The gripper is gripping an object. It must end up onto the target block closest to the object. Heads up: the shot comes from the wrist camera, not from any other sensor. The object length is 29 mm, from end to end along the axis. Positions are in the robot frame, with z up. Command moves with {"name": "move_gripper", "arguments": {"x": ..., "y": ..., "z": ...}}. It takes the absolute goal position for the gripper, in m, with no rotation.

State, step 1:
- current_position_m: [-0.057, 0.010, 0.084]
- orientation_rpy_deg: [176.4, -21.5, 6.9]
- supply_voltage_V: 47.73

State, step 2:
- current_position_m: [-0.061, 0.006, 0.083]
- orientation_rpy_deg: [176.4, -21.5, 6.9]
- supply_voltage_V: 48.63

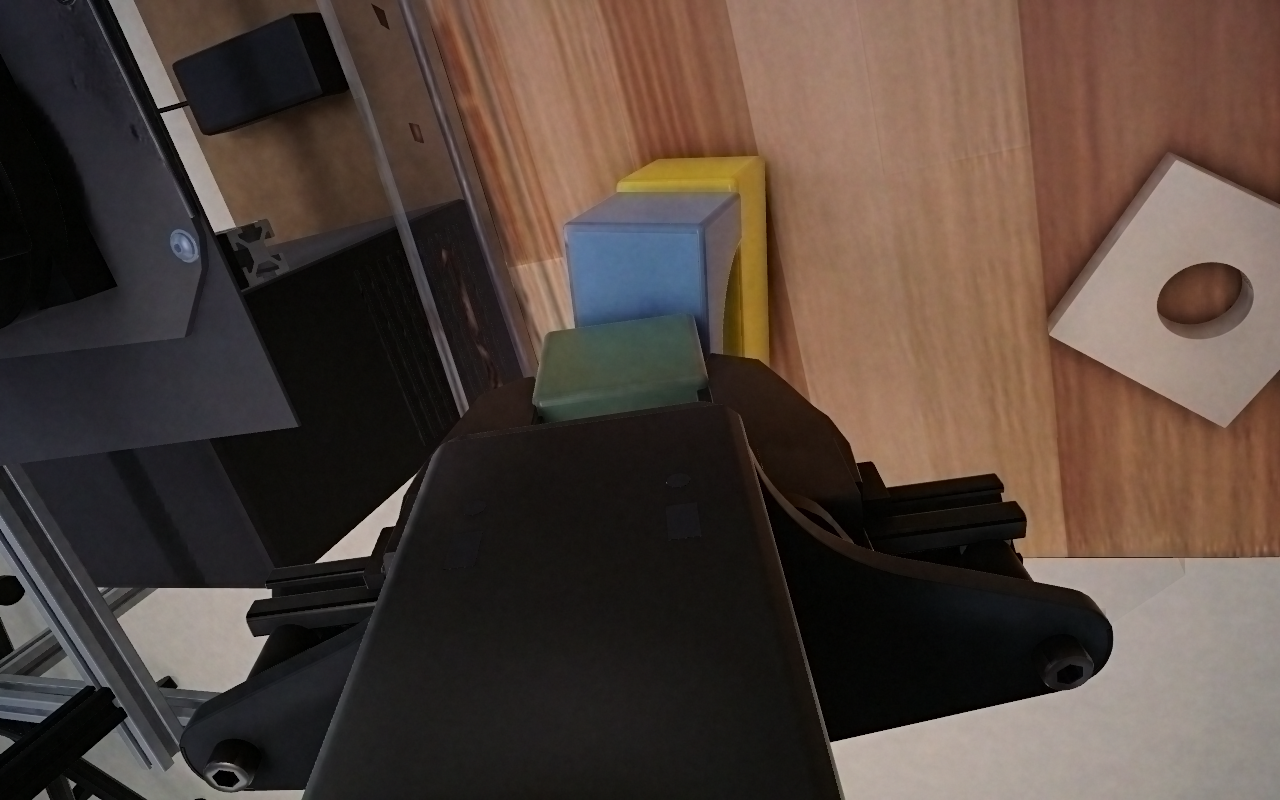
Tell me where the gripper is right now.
[-0.061, 0.006, 0.083]
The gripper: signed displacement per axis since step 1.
[-0.004, -0.004, -0.001]
